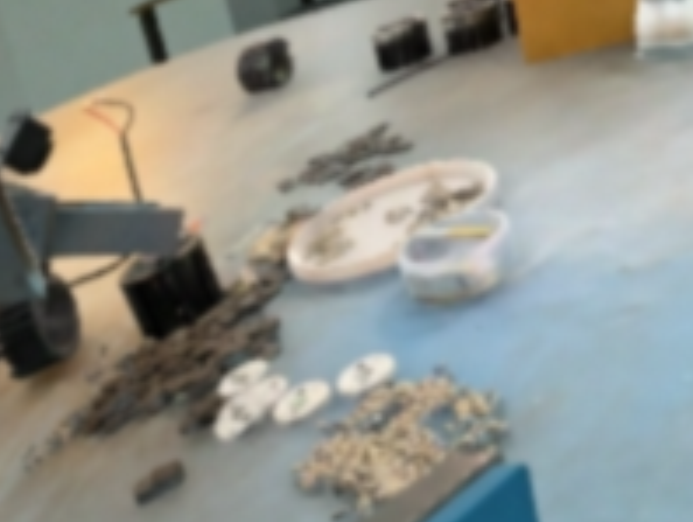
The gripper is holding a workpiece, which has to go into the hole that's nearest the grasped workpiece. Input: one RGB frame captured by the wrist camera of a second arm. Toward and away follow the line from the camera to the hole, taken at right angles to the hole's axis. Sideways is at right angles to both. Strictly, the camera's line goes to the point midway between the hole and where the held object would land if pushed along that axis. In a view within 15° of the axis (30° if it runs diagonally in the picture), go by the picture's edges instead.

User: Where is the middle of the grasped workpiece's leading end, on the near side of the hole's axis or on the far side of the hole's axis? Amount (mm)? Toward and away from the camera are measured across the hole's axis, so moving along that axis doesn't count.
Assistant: Can't tell exactly from this view: probably between 7 mm to the near side and 22 mm to the far side. I'd look again from closer, or from another side.
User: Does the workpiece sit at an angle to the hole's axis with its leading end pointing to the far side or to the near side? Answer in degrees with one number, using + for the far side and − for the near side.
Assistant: 5
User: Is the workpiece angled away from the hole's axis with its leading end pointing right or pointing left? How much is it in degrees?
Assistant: 4° right
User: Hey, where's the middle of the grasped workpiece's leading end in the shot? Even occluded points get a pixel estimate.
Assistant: (162, 248)
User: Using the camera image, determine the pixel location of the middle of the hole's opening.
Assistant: (158, 256)
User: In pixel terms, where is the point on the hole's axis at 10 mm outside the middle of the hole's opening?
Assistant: (151, 239)
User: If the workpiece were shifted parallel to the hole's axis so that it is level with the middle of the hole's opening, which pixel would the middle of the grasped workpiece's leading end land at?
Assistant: (164, 252)
